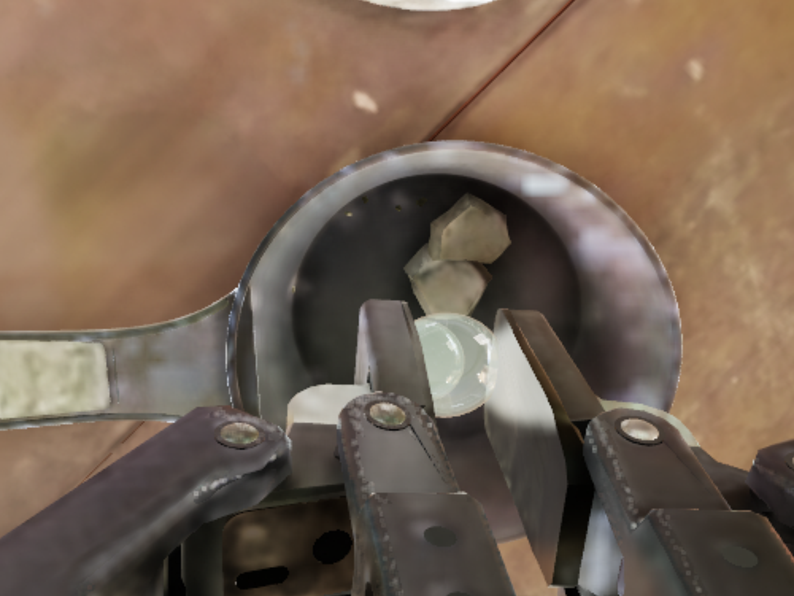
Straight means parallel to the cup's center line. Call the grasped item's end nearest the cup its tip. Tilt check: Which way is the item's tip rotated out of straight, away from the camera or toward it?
The tip is rotated 19° toward the camera.

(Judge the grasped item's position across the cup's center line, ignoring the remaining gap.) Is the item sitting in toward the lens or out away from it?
in

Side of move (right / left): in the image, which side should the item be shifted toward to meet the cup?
Right
